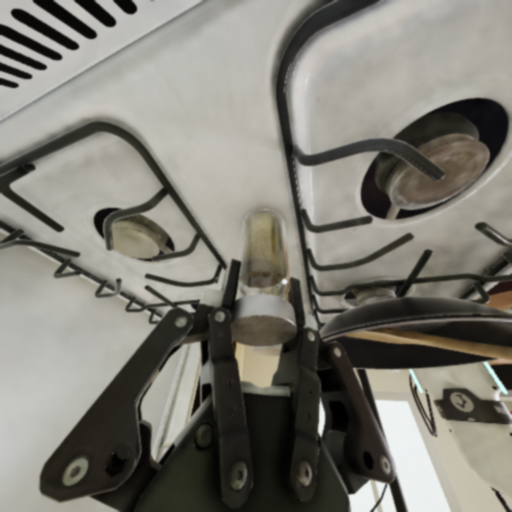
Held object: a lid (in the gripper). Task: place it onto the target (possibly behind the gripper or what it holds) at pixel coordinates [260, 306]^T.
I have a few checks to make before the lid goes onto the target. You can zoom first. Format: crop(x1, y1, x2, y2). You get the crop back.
crop(210, 280, 330, 400)
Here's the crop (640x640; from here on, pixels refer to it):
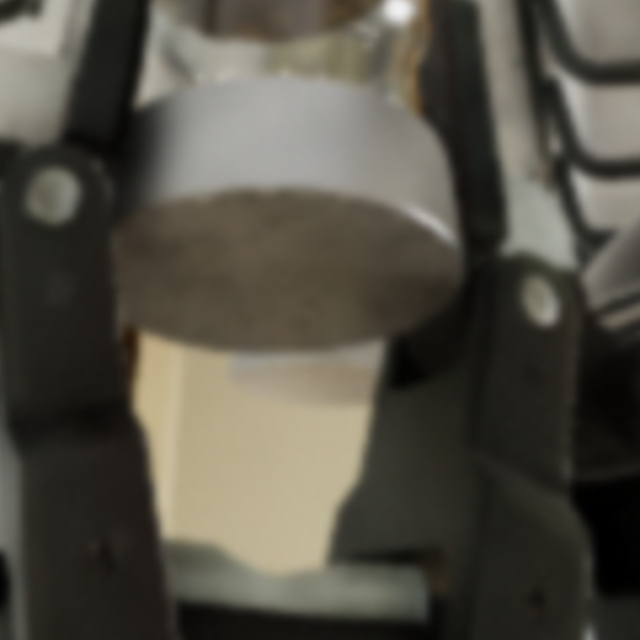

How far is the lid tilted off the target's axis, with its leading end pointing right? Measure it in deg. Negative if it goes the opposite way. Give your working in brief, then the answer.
Leading end at (269, 175)
10 mm back along its center line: (270, 252)
If it were straight, that would be at (266, 255)
The difference has a component of 3.9 px right
At about 8.37 px/mm, that's 3.9 / 8.37 = 0.5 mm
Its tail end leans asin(0.5 / 10) = 3° that way, so its leading end points left
Answer: -3

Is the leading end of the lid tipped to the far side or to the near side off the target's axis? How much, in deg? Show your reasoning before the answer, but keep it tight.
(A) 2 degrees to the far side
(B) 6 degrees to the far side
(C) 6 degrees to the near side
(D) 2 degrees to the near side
If it were straight, the lid would be seen about 67° from end-on
It's seen about 61° from end-on
Its tail end leans 67 - 61 = 6° to the near side, so its leading end points to the far side
Answer: B

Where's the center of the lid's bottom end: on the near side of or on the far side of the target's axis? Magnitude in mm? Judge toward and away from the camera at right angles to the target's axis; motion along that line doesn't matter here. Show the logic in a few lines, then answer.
Leading end at (269, 175), target at (271, 140)
Gap along the axis ≈ 5.6 mm
Pushed straight on, it lands at (271, 133)
Its miss has a component of 6.1 px to the near side
Scale that way ≈ 3.33 px/mm
Offset = 6.1 / 3.33 = 1.8 mm
Answer: 1.8 mm to the near side
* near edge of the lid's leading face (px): (272, 71)
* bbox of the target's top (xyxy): [127, 67, 420, 197]
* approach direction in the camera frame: [0.06, -0.75, 0.65]
